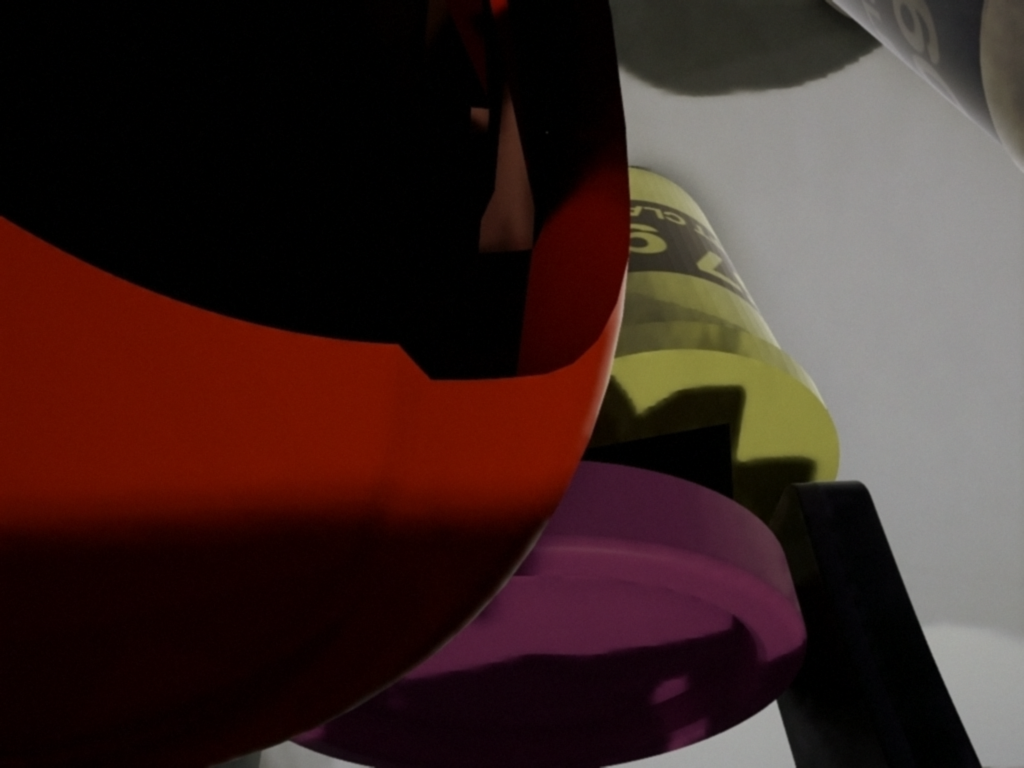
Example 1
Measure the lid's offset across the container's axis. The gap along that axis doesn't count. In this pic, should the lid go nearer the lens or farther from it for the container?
Farther
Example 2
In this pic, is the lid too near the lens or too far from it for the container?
Too near
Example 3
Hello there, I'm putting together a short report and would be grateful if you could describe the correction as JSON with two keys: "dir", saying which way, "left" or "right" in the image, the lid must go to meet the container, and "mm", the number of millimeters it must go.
{"dir": "right", "mm": 16.4}
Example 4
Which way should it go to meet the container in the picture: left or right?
Right
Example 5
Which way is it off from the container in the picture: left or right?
Left
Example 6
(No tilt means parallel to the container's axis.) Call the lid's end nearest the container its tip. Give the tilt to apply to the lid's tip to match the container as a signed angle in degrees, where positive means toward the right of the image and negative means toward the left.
-2°
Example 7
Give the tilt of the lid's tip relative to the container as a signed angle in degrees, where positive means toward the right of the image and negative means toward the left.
+2°
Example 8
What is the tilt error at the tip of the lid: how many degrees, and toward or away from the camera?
8° toward the camera
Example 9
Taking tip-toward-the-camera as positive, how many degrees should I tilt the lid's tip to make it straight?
-8 degrees
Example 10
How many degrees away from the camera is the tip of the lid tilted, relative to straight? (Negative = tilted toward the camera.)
-8°
